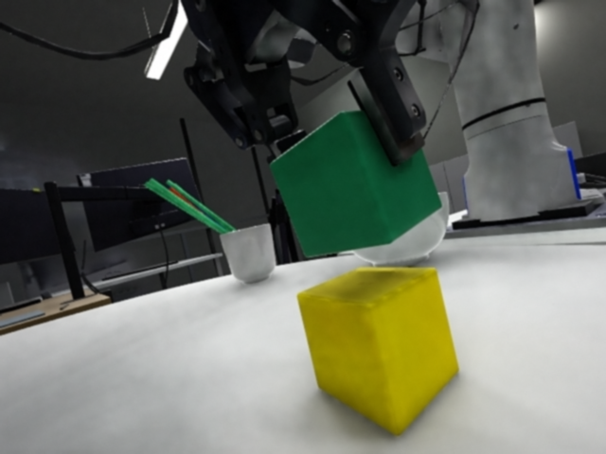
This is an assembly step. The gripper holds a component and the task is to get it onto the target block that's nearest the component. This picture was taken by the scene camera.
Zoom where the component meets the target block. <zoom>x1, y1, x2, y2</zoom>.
<zoom>230, 110, 560, 440</zoom>
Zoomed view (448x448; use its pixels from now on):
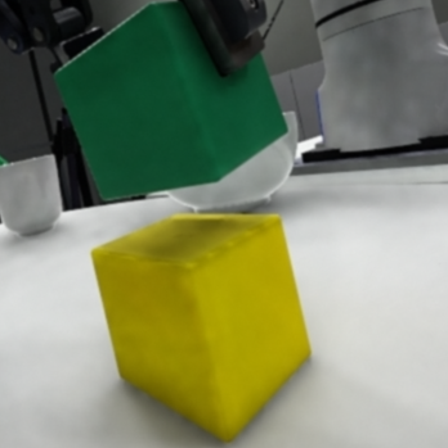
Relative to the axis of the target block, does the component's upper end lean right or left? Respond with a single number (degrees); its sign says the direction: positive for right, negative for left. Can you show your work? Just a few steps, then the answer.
Leading end at (193, 168)
30 mm back along its center line: (163, 88)
If it were straight, that would be at (174, 85)
The difference has a component of 11.4 px left
At about 2.93 px/mm, that's 11.4 / 2.93 = 3.9 mm
Its upper end leans asin(3.9 / 30) = 7° that way, so its leading end points right
So: -7
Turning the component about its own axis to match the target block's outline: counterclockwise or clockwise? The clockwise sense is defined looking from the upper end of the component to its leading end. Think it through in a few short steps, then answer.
Across its leading end, its midline runs from (144, 178) to (260, 154)
Matched to the target block, that would run from (147, 177) to (257, 156)
So it's rolled about 5° counterclockwise
So: Clockwise
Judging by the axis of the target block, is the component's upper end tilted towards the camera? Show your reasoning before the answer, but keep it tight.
If it were straight, the component would be seen about 84° from end-on
It's seen about 80° from end-on
Its upper end leans 84 - 80 = 4° towards the camera, so its leading end points away from the camera
So: Yes
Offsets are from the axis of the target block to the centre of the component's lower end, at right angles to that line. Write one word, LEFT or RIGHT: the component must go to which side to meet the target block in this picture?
LEFT
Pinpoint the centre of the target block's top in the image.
(180, 232)
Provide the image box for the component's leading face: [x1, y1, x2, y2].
[101, 132, 291, 202]
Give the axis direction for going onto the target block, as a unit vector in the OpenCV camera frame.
[0.23, 0.97, 0.01]
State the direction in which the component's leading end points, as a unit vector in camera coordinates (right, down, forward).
[0.36, 0.93, 0.05]
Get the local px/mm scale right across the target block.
2.8
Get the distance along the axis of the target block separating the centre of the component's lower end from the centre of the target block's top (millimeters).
21.3
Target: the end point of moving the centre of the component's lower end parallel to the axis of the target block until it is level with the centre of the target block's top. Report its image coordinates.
(207, 226)
